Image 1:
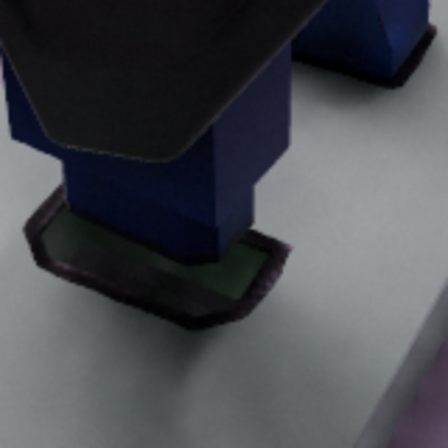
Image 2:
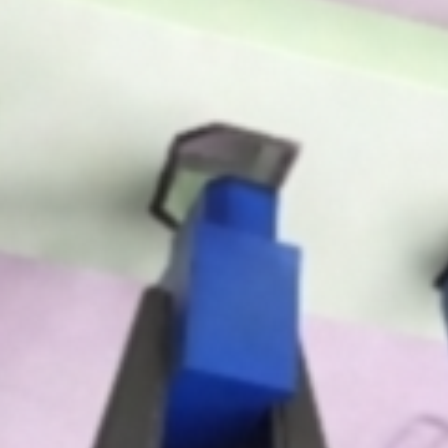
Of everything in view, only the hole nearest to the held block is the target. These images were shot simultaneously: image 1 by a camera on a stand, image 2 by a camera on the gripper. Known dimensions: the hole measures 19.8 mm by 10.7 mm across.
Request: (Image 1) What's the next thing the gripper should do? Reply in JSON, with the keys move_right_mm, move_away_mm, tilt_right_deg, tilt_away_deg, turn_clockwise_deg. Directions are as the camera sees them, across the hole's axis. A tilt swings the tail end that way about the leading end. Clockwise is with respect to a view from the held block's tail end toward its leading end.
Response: {"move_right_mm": -0.4, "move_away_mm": -0.5, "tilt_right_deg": 1, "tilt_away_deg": -1, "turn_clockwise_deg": -6}
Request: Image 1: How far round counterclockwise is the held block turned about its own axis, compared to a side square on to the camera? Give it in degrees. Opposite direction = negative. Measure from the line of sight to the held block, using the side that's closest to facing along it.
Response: -35
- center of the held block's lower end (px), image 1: (150, 213)
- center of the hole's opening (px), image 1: (146, 248)
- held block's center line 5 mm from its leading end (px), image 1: (148, 172)
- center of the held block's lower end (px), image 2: (220, 218)
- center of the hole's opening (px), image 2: (219, 186)
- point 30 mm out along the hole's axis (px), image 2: (195, 417)
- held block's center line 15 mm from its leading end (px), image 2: (212, 330)
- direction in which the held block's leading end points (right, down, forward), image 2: [0.04, -0.87, 0.49]
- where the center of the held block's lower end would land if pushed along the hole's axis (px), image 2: (223, 188)
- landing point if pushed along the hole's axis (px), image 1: (151, 245)
